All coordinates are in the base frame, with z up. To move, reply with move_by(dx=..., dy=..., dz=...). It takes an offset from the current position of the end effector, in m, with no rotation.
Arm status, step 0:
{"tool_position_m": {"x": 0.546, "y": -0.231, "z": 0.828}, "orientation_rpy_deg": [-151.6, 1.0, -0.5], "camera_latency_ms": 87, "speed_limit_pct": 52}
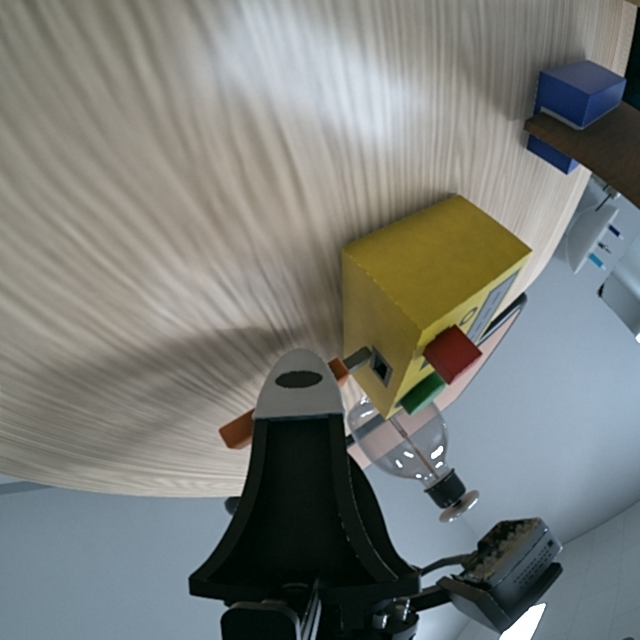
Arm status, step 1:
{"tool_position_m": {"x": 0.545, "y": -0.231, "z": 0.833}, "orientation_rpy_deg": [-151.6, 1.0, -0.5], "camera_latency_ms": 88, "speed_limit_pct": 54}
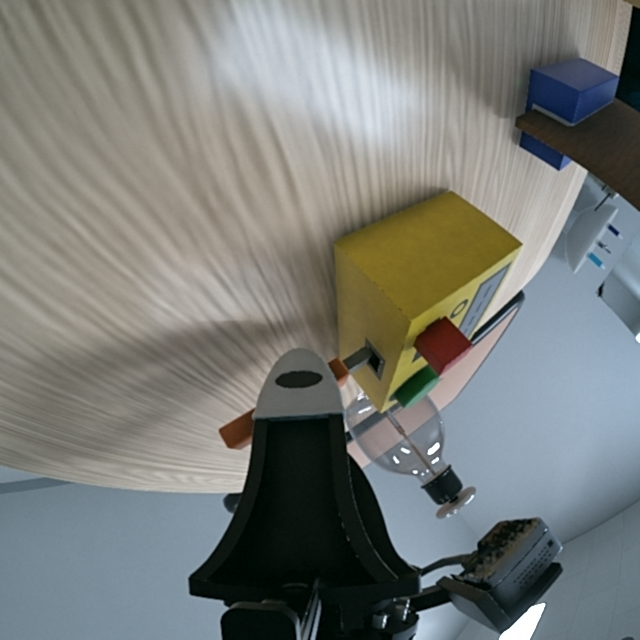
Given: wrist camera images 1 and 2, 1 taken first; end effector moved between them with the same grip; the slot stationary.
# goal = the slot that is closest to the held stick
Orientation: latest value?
[-151.6, 1.0, -0.5]
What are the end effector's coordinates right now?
{"x": 0.545, "y": -0.231, "z": 0.833}
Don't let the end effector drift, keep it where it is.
move_by(dx=0.000, dy=0.000, dz=0.000)
